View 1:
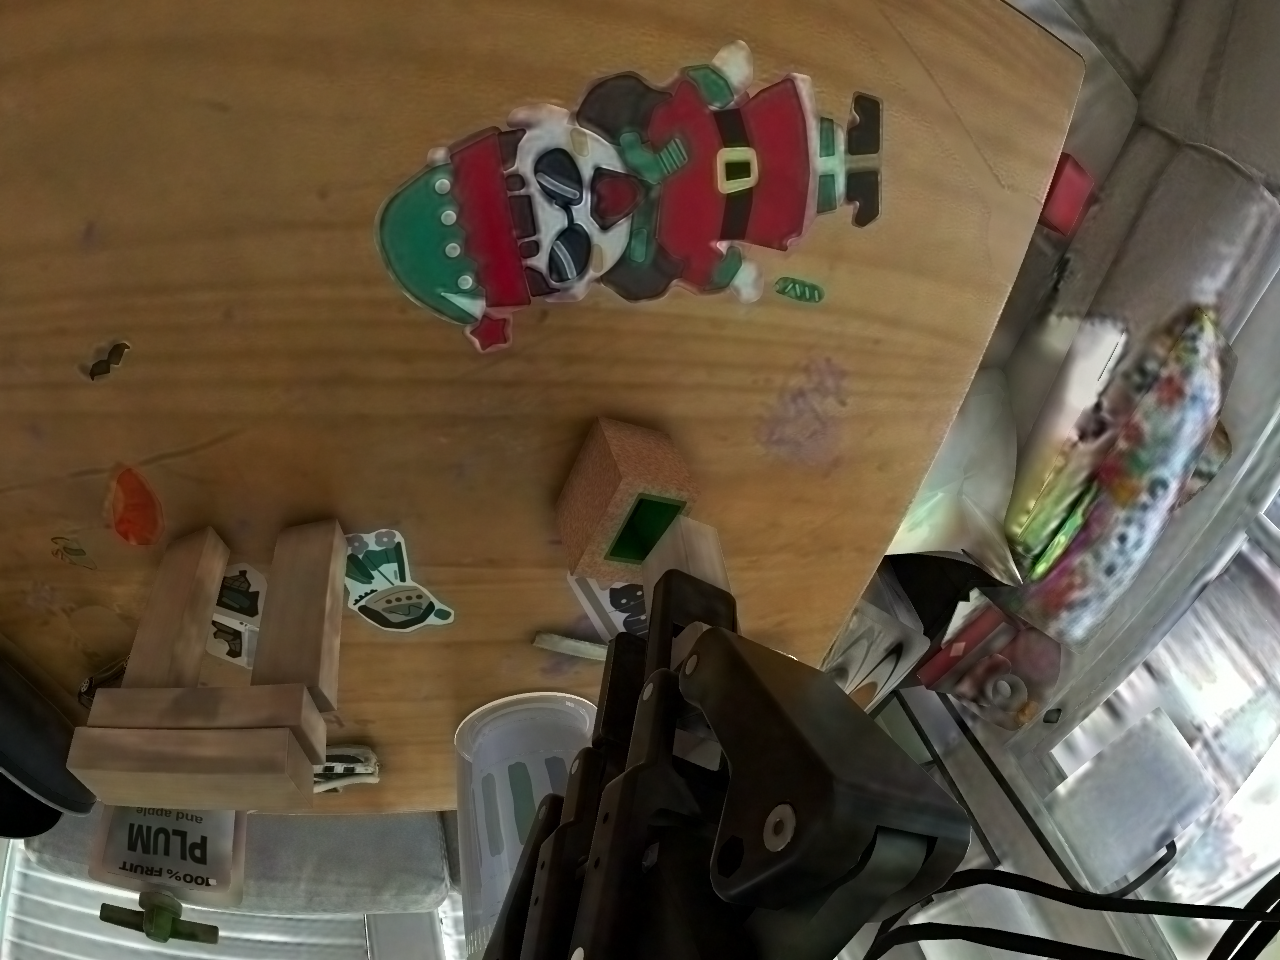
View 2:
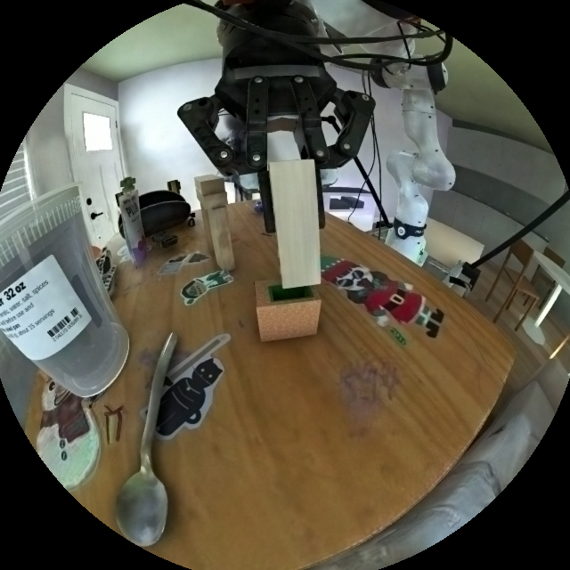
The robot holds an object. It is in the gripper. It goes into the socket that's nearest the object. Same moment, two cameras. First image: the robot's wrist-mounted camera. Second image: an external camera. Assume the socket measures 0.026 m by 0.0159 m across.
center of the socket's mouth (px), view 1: (644, 531)
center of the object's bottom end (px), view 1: (677, 546)
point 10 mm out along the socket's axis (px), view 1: (652, 551)
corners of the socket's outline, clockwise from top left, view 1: (640, 497), (681, 506), (648, 561), (608, 555)
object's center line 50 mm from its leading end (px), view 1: (699, 672)
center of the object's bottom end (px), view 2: (300, 281)
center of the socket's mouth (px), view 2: (290, 291)
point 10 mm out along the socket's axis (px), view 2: (290, 280)
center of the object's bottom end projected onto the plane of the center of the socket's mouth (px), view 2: (299, 295)
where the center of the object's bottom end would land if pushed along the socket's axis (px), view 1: (666, 522)

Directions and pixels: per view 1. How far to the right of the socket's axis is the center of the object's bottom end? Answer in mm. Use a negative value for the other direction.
+8

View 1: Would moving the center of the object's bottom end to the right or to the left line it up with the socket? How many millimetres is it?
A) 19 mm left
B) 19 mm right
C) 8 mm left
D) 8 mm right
C

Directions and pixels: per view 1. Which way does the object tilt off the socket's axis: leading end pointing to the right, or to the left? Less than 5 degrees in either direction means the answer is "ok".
right

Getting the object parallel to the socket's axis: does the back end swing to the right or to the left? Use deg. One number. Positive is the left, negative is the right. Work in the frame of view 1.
-10

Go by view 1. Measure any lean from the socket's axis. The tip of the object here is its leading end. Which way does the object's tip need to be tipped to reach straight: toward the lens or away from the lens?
Toward the lens, by 5°.

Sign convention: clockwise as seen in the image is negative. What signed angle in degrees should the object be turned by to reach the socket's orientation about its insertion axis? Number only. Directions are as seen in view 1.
3

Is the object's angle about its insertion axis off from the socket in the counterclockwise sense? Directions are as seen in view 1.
No.

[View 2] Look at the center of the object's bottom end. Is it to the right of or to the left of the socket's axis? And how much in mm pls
right, 7 mm

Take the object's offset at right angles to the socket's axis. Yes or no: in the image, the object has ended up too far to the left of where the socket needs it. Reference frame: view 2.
No
